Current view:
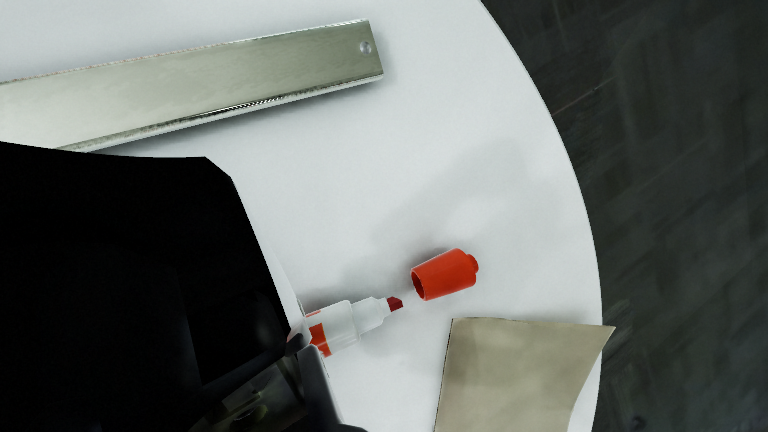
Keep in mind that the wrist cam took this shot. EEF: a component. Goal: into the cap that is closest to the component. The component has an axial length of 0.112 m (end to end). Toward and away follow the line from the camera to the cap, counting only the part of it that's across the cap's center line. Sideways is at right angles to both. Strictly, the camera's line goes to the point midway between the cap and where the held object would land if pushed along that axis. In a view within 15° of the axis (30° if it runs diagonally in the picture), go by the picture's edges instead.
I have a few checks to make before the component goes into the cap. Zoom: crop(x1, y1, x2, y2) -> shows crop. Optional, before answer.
crop(310, 240, 470, 400)
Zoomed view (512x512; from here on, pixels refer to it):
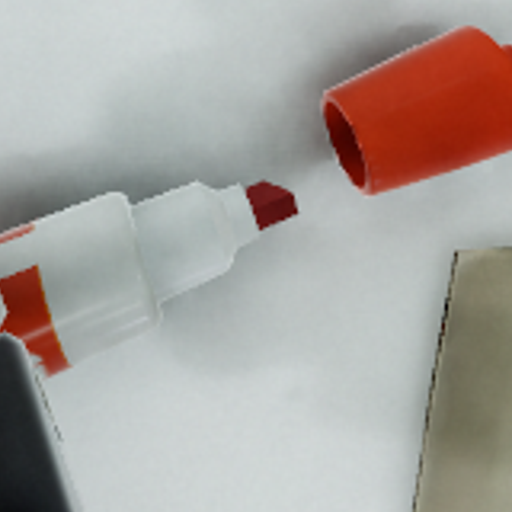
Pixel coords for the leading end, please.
(291, 197)
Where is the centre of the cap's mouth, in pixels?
(344, 143)
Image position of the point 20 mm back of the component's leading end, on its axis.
(142, 259)
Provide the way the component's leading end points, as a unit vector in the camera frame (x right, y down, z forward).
[0.93, -0.30, 0.23]
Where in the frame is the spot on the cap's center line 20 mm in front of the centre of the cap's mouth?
(206, 199)
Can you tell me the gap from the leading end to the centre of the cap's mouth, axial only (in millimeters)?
10
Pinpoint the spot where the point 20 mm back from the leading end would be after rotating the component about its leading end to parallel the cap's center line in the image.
(142, 259)
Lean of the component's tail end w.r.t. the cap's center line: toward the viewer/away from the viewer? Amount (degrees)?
1° away
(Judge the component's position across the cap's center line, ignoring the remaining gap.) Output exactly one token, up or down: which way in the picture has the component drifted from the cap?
down
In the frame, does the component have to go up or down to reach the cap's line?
It has to go up in the frame.
